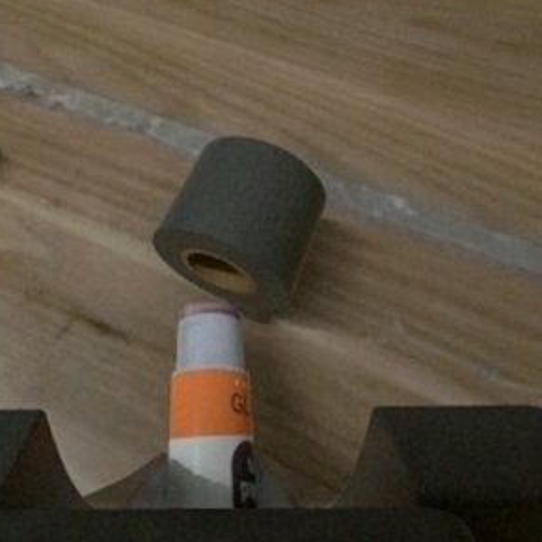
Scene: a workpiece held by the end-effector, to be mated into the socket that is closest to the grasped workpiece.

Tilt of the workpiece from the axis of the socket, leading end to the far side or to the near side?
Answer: far side

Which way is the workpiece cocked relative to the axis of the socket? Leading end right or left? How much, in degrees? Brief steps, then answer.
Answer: Leading end at [209, 310]
50 mm back along its center line: [211, 460]
If it were straight, that would be at [147, 444]
The difference has a component of 63.2 px right
At about 3.1 px/mm, that's 63.2 / 3.1 = 20.4 mm
Its rear end leans asin(20.4 / 50) = 24° that way, so its leading end points left
Answer: 24 deg left

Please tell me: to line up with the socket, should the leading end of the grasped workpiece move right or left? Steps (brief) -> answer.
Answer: Leading end at [209, 310], socket at [217, 272]
Gap along the axis ≈ 16.2 mm
Pushed straight in, it lands at [225, 275]
Its miss has a component of 8.3 px right
Scale that way ≈ 2.46 px/mm
Offset = 8.3 / 2.46 = 3.4 mm
Answer: left

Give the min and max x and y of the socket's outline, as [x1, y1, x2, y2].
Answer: [186, 253, 249, 290]

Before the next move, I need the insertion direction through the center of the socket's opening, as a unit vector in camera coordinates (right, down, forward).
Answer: [0.42, -0.77, 0.48]

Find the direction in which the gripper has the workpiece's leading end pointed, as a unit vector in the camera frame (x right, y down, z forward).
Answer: [0.00, -0.79, 0.61]

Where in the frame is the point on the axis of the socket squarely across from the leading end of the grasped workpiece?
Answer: [201, 307]
